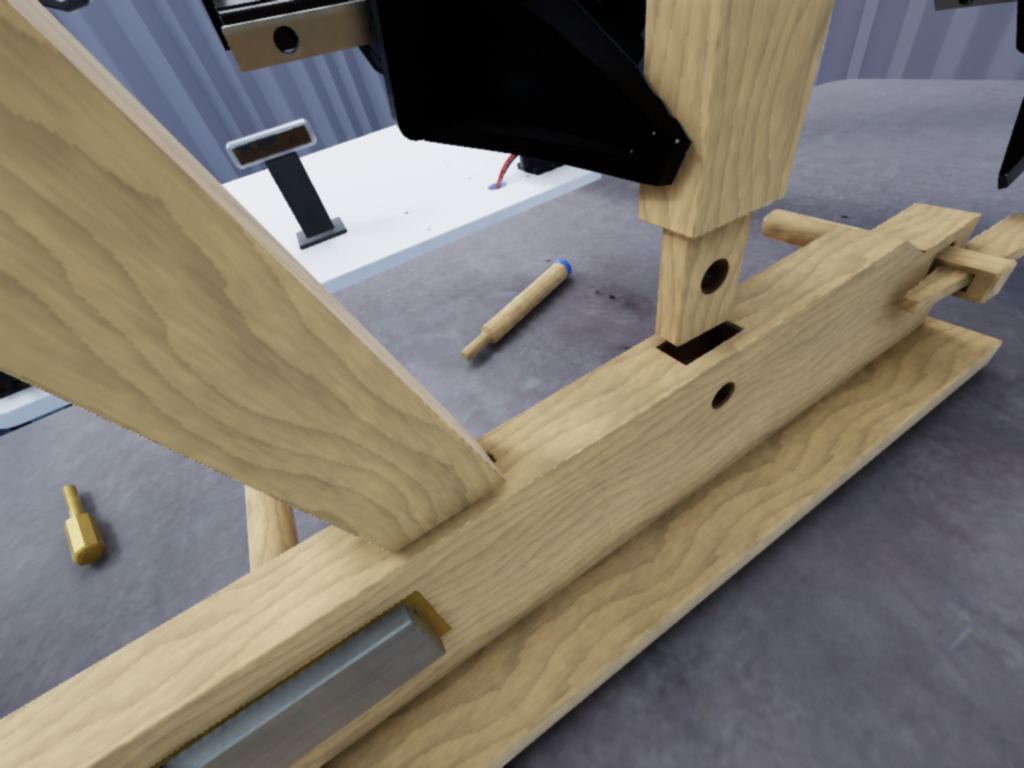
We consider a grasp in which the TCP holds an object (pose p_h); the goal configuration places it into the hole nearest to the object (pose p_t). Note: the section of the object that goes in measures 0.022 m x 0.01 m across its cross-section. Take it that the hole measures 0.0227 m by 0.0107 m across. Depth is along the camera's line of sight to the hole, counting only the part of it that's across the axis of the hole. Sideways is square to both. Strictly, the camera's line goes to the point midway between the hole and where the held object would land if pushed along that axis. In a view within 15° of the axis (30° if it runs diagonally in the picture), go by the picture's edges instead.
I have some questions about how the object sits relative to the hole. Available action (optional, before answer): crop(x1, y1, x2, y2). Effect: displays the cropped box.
crop(440, 0, 900, 460)
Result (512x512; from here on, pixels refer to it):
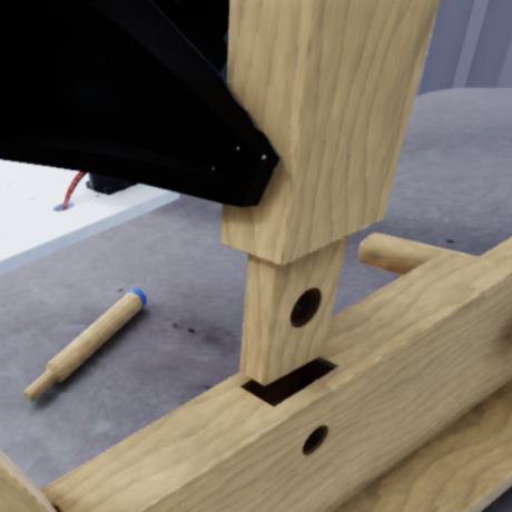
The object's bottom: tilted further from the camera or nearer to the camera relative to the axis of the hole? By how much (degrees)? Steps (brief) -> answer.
Bottom at [280, 364]
50 mm back along its center line: [310, 163]
If it were straight, that would be at [299, 166]
The difference has a component of 1.8 px further from the camera
At about 1.6 px/mm, that's 1.8 / 1.6 = 1.1 mm
Its upper end leans asin(1.1 / 50) = 1° that way, so its bottom points nearer to the camera
So: 1 deg nearer
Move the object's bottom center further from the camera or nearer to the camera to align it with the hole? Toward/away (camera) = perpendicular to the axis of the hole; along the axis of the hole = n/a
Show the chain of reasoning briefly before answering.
Bottom at [280, 364], hole at [289, 376]
Gap along the axis ≈ 2.3 mm
Pushed straight in, it lands at [279, 371]
Its miss has a component of 4.4 px further from the camera
Scale that way ≈ 2.23 px/mm
Offset = 4.4 / 2.23 = 2.0 mm
So: nearer
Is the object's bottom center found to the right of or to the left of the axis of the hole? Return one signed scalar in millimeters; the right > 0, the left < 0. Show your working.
Bottom at [280, 364], hole at [289, 376]
Gap along the axis ≈ 2.3 mm
Pushed straight in, it lands at [279, 371]
Its miss has a component of 9.7 px to the left
Scale that way ≈ 3.94 px/mm
Offset = 9.7 / 3.94 = 2.5 mm
So: -2.5
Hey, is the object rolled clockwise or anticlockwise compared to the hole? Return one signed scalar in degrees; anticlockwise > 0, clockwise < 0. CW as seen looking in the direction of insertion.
-1
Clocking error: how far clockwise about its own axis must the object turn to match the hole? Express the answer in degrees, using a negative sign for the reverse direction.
-1
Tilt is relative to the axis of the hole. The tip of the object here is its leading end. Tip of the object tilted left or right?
Left
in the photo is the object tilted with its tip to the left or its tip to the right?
left
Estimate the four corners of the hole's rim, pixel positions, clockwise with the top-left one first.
[241, 386], [302, 349], [337, 365], [274, 405]
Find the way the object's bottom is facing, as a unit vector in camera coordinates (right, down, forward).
[0.16, 0.73, 0.66]
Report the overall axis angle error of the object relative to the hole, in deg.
3
